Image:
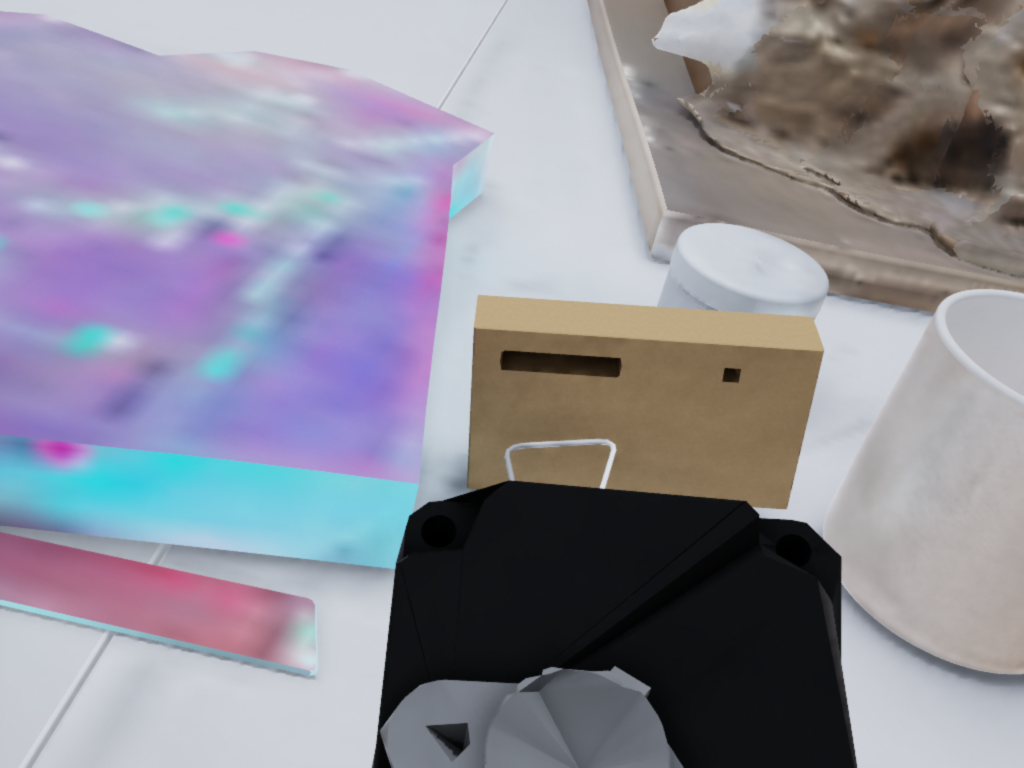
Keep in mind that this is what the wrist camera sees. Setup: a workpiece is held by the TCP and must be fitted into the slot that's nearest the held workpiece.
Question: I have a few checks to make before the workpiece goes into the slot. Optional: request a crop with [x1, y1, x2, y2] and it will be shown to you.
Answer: [460, 300, 660, 500]
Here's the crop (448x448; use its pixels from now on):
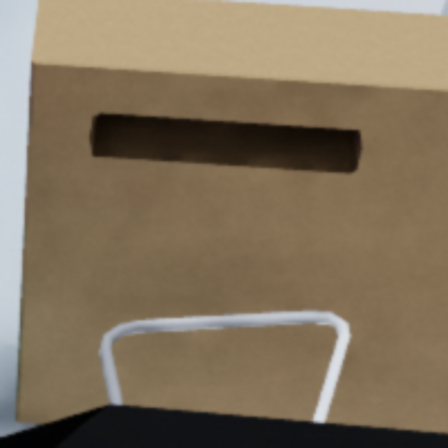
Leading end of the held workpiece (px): [225, 318]
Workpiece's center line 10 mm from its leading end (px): [223, 362]
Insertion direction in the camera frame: [0.04, -0.55, 0.84]

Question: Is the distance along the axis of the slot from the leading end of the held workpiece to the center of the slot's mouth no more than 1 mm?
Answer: No
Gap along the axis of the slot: 33.0 mm
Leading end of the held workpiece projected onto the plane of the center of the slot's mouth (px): [225, 178]
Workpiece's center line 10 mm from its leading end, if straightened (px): [225, 365]

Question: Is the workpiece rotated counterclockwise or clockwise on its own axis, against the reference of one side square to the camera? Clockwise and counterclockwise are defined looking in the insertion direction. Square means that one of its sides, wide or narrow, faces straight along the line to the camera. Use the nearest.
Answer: Counterclockwise

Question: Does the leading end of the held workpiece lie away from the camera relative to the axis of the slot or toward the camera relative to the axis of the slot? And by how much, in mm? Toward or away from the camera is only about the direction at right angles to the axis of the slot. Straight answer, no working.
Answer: Away, 5.7 mm

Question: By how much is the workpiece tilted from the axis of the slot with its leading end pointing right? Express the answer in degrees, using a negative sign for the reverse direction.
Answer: 1.2

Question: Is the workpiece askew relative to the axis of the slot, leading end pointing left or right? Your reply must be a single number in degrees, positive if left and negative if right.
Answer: -1.2

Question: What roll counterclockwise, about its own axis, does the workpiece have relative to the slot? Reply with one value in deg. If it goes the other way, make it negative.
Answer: 9.4

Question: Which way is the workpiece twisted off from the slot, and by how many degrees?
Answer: Counterclockwise, 9.4°
